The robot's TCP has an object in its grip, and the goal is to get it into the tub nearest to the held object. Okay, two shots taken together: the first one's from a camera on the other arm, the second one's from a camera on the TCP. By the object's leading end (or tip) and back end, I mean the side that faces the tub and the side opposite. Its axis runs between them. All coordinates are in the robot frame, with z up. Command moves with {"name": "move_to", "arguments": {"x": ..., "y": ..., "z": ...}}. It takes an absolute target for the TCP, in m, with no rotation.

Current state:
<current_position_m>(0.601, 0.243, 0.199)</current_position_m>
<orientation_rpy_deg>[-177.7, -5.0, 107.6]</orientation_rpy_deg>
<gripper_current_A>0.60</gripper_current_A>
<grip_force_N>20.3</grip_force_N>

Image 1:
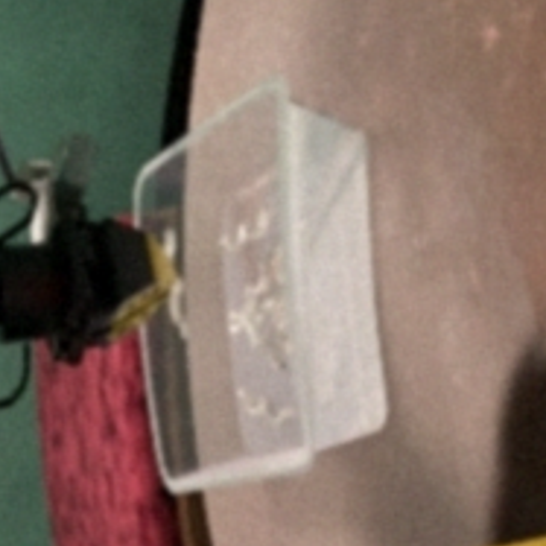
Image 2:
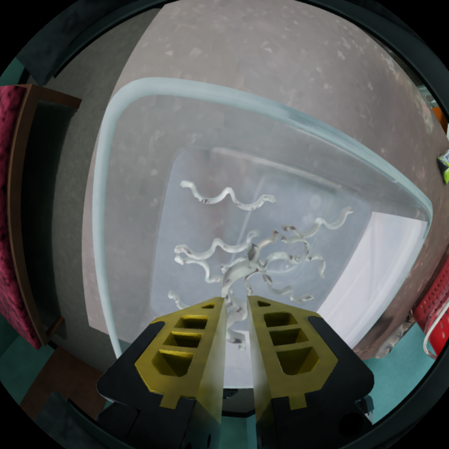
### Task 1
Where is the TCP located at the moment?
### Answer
(0.601, 0.243, 0.199)
